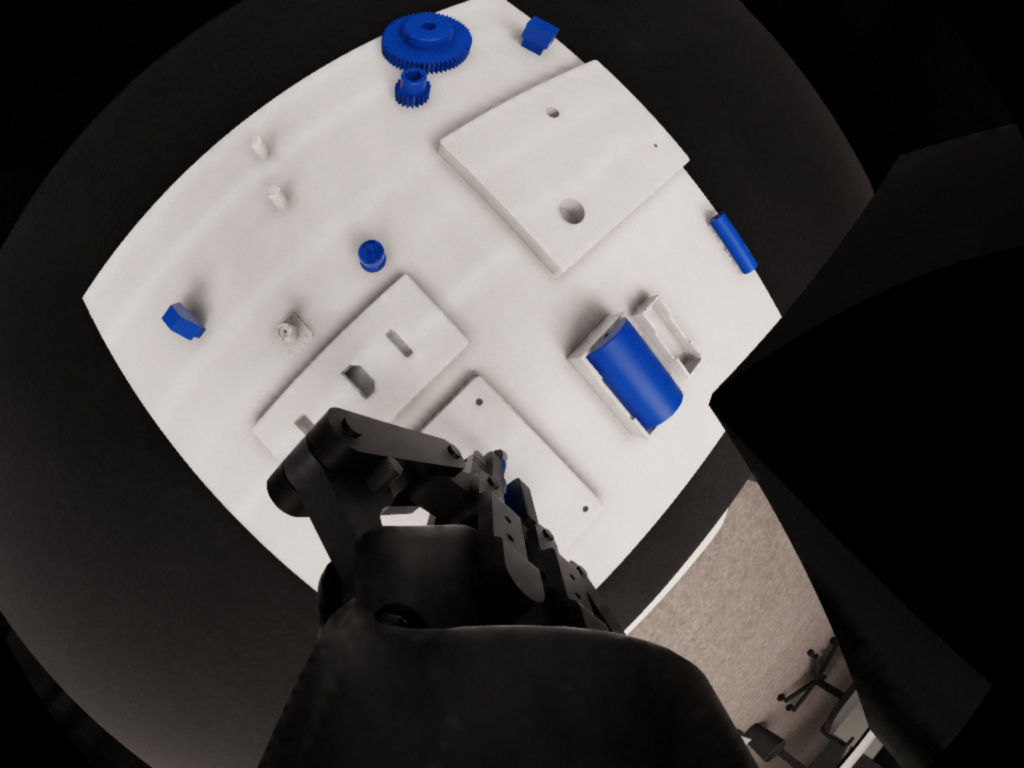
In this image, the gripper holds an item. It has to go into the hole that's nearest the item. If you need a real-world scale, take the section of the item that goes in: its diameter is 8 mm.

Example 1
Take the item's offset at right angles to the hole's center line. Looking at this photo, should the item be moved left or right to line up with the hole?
It should be moved right.
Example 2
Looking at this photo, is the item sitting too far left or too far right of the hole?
It's sitting too far left.
